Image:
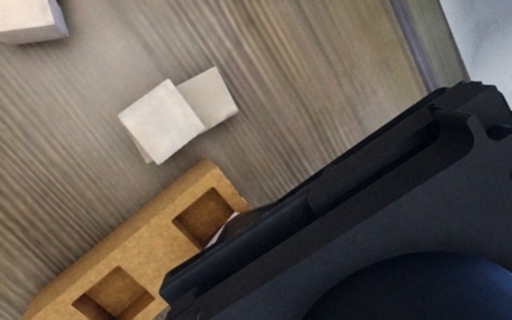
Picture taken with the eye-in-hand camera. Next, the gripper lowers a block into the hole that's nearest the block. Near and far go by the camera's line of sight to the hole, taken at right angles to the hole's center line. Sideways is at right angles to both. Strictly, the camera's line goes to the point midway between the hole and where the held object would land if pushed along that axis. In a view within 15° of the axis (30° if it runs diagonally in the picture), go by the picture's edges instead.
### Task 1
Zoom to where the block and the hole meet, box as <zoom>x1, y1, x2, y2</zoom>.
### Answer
<zoom>130, 120, 330, 320</zoom>
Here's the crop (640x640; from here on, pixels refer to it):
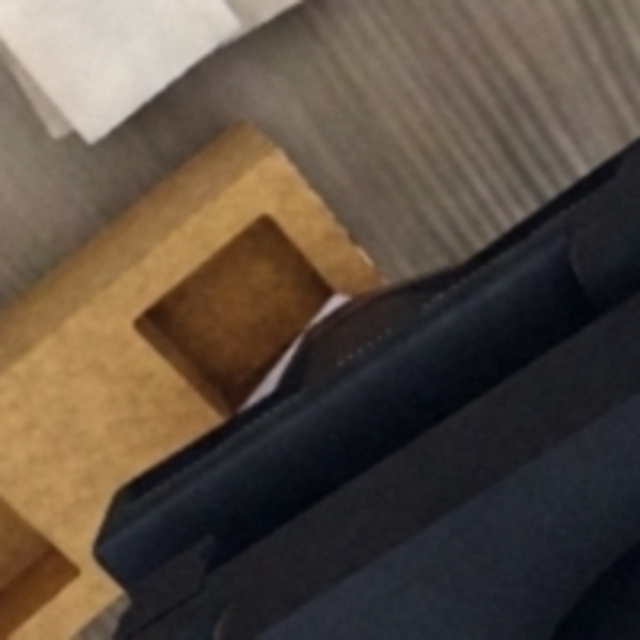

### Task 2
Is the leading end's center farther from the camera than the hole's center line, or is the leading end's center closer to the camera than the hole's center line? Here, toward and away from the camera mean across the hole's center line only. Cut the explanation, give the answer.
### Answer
Farther

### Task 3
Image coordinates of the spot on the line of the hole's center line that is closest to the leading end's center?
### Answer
(261, 341)

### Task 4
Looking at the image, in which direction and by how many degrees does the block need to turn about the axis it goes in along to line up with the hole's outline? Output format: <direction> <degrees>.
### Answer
clockwise 5

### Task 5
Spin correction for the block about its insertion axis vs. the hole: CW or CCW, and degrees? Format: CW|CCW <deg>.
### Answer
CW 5

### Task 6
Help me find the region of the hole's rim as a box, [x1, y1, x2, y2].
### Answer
[129, 209, 364, 437]

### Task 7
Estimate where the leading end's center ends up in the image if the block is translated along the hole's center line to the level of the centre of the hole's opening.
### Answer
(327, 389)

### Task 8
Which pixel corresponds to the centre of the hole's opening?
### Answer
(251, 324)

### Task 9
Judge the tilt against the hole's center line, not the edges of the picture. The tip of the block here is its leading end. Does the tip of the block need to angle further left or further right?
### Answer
Further right

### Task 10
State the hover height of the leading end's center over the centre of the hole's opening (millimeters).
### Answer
8 mm

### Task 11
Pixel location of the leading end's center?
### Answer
(339, 408)

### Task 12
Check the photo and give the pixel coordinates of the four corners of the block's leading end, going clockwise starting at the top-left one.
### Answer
(336, 290), (441, 392), (342, 527), (226, 425)

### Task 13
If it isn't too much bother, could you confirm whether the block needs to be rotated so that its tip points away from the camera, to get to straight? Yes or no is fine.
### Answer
No

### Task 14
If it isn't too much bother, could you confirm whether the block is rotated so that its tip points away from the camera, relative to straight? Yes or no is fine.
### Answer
Yes

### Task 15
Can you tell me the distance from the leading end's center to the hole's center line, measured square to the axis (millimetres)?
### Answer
20 mm
